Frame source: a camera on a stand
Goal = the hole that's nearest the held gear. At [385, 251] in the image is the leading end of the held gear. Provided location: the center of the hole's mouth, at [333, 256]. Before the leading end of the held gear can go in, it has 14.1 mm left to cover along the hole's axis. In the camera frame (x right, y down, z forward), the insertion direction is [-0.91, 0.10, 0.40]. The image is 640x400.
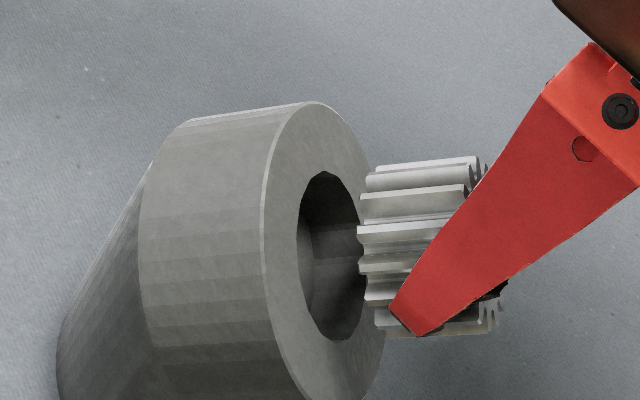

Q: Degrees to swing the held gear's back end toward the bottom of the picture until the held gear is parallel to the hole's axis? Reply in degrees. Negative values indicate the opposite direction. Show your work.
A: Leading end at [385, 251]
10 mm back along its center line: [424, 248]
If it were straight, that would be at [424, 248]
The difference has a component of 0.5 px toward the bottom of the picture
At about 4.13 px/mm, that's 0.5 / 4.13 = 0.1 mm
Its back end leans asin(0.1 / 10) = 1° that way, so its leading end points toward the top of the picture
=> -1

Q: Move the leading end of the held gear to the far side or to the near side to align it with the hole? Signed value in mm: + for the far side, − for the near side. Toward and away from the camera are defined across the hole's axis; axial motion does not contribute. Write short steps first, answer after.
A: Leading end at [385, 251], hole at [333, 256]
Gap along the axis ≈ 14.1 mm
Pushed straight in, it lands at [332, 256]
Its miss has a component of 0.7 px to the near side
Scale that way ≈ 1.58 px/mm
Offset = 0.7 / 1.58 = 0.4 mm
=> +0.4

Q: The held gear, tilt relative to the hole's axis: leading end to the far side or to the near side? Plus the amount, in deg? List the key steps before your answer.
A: Leading end at [385, 251]
10 mm back along its center line: [424, 248]
If it were straight, that would be at [424, 248]
The difference has a component of 0.5 px to the far side
At about 1.35 px/mm, that's 0.5 / 1.35 = 0.4 mm
Its back end leans asin(0.4 / 10) = 2° that way, so its leading end points to the near side
=> near side, 2°
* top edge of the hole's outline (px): [325, 170]
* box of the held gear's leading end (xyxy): [355, 166, 411, 337]
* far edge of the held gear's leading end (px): [411, 249]
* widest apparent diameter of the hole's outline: 173 px
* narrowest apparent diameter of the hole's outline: 68 px
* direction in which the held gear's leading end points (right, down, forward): [-0.93, 0.09, 0.37]
